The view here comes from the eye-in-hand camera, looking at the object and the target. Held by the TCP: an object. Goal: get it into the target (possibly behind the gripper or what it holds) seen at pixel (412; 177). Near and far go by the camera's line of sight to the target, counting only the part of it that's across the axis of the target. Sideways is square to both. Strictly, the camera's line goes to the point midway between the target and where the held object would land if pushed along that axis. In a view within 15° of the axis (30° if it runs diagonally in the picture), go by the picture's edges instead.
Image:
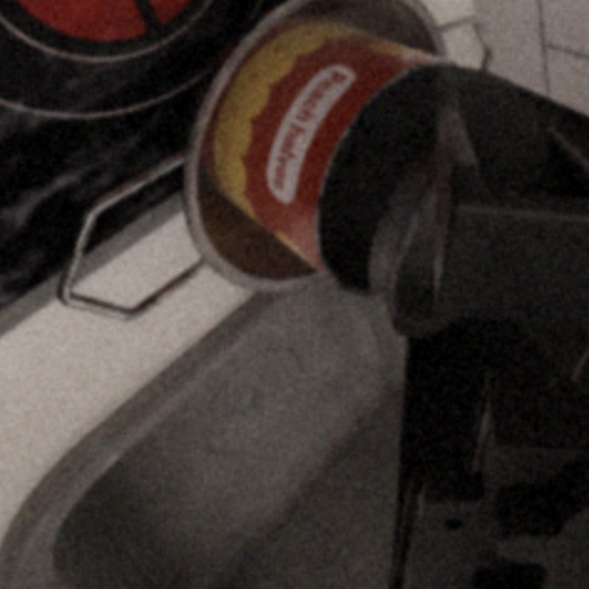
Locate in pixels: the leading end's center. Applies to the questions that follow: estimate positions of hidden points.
x=453, y=203
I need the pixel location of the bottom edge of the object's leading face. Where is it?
x=389, y=307
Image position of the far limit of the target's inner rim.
x=467, y=207
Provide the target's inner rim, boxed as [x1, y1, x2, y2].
[318, 64, 486, 289]
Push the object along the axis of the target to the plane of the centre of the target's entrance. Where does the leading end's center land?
x=425, y=187
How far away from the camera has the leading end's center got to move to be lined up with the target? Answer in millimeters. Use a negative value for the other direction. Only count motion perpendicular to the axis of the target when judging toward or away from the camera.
-7.1
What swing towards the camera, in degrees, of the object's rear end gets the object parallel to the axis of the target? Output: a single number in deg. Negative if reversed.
7
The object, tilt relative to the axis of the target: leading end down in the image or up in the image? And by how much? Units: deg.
Up, 5 degrees
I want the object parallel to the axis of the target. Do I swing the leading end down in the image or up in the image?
Down
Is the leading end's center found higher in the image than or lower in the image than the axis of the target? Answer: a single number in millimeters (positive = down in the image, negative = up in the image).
0.8
